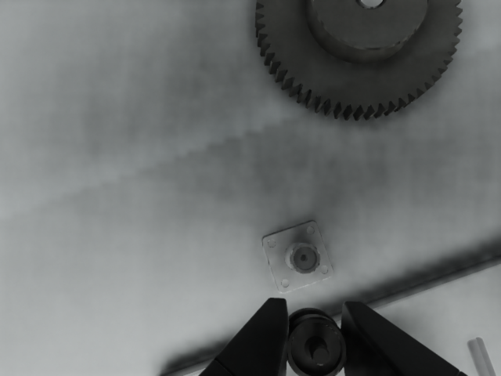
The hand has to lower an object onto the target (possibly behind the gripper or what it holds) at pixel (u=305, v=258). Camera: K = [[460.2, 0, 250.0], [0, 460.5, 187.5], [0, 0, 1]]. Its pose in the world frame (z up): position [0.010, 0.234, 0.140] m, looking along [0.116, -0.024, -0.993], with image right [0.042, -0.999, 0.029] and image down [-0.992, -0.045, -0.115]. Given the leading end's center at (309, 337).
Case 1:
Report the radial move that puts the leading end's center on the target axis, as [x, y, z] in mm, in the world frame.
[19.2, 0.6, 0.0]

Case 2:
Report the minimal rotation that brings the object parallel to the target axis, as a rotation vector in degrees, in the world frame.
[3, -2, 0]

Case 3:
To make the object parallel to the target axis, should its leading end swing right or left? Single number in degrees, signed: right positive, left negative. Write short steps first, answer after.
Leading end at (309, 337)
20 mm back along its center line: (319, 353)
If it were straight, that would be at (324, 358)
The difference has a component of 5.3 px left
At about 4.86 px/mm, that's 5.3 / 4.86 = 1.1 mm
Its tail end leans asin(1.1 / 20) = 3° that way, so its leading end points right
So: -3

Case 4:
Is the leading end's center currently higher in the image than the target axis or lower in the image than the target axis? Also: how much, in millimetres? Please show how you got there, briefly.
Leading end at (309, 337), target at (305, 258)
Gap along the axis ≈ 6.9 mm
Pushed straight on, it lands at (305, 332)
Its miss has a component of 73.9 px down in the image
Scale that way ≈ 3.85 px/mm
Offset = 73.9 / 3.85 = 19.2 mm
So: Lower, 19.2 mm

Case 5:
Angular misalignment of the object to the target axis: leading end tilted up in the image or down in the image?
Down

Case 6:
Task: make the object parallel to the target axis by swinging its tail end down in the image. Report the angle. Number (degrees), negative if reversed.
2

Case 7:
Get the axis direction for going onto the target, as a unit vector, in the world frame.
[0.00, 0.00, -1.00]

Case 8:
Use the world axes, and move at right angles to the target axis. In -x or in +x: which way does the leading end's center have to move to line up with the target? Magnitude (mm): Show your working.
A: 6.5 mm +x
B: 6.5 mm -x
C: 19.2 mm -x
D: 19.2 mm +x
Move right ≈ 0.2 mm, along [0.04, -1.00, 0.00]
Move down in the image ≈ -19.2 mm, along [-1.00, -0.04, 0.00]
x: 0.2 × 0.04 + -19.2 × -1.0 = 19.2 mm
So: D

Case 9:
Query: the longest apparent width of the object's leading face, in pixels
62 px

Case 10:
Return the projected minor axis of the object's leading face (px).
59 px

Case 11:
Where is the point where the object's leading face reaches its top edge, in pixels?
(309, 307)

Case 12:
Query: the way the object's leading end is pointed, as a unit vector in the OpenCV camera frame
[0.03, 0.16, 0.99]

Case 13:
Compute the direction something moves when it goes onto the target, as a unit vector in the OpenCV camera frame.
[-0.03, 0.11, 0.99]

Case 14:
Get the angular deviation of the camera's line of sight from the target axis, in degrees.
9 degrees
